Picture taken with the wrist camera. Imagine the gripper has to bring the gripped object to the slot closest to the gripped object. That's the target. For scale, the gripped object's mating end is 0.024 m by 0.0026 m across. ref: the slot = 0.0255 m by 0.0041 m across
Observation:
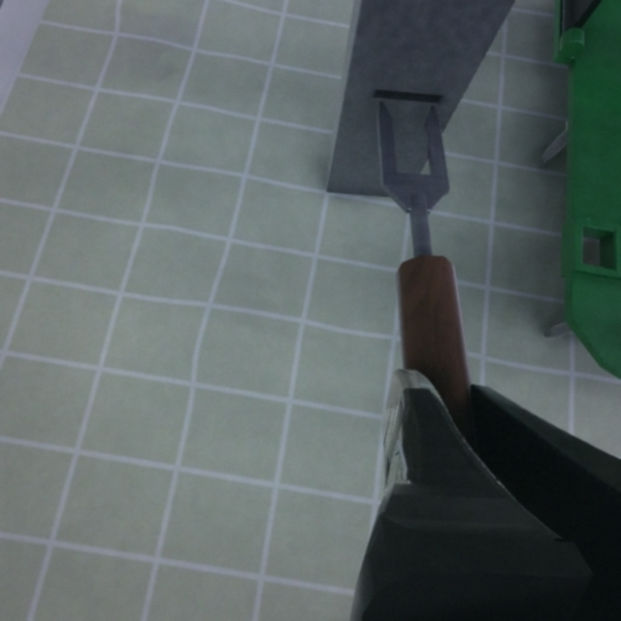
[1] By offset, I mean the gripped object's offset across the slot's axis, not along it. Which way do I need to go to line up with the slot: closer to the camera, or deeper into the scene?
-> Closer to the camera.

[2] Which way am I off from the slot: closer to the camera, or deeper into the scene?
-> Deeper into the scene.

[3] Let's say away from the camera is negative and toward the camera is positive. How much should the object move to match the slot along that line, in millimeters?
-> +1.8 mm

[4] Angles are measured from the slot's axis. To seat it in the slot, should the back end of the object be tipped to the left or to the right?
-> left

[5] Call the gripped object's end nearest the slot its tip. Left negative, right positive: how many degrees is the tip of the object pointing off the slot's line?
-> -4°

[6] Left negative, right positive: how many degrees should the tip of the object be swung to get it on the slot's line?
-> 4°

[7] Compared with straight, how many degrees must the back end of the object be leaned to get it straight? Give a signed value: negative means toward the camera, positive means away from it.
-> +9°

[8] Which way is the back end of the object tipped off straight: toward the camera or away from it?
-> The back end is tipped toward the camera.

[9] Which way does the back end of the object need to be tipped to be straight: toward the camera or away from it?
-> The back end needs to be tipped away from the camera.
